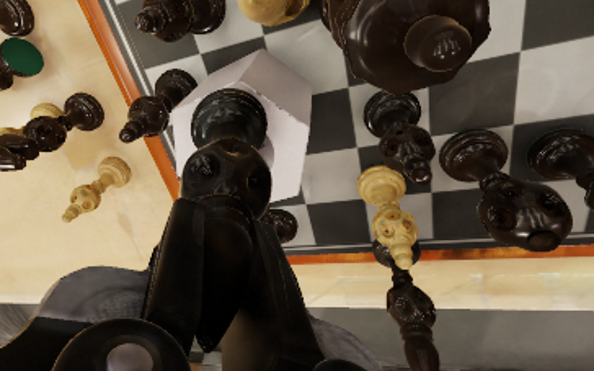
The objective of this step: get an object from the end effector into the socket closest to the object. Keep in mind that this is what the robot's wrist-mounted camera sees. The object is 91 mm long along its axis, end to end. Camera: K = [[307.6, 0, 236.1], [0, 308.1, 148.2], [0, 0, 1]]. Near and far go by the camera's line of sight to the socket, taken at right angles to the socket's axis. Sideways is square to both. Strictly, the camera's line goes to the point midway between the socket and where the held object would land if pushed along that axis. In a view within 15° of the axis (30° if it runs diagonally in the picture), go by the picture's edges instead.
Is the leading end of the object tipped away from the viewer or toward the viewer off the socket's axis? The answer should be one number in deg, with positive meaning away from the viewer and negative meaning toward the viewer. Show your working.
If it were straight, the object would be seen about 29° from end-on
It's seen about 23° from end-on
Its back end leans 29 - 23 = 6° toward the viewer, so its leading end points away from the viewer
Final answer: 6
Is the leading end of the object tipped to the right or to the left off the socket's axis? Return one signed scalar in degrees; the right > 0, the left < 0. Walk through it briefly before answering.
Leading end at (230, 123)
50 mm back along its center line: (224, 195)
If it were straight, that would be at (187, 198)
The difference has a component of 31.8 px to the right
At about 3.59 px/mm, that's 31.8 / 3.59 = 8.9 mm
Its back end leans asin(8.9 / 50) = 10° that way, so its leading end points to the left
Final answer: -10
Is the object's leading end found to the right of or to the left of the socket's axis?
left
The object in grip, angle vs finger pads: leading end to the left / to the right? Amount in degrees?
1° right
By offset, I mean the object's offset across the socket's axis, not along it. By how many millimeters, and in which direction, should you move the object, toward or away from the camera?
15.5 mm away from the camera
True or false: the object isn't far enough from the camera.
True
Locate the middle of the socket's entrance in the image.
(236, 154)
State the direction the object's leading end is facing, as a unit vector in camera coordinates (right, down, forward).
[0.01, -0.47, 0.89]
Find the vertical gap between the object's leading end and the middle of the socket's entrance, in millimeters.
4.9
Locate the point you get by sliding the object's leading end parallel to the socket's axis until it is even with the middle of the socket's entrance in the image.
(232, 119)
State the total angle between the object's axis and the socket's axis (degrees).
12
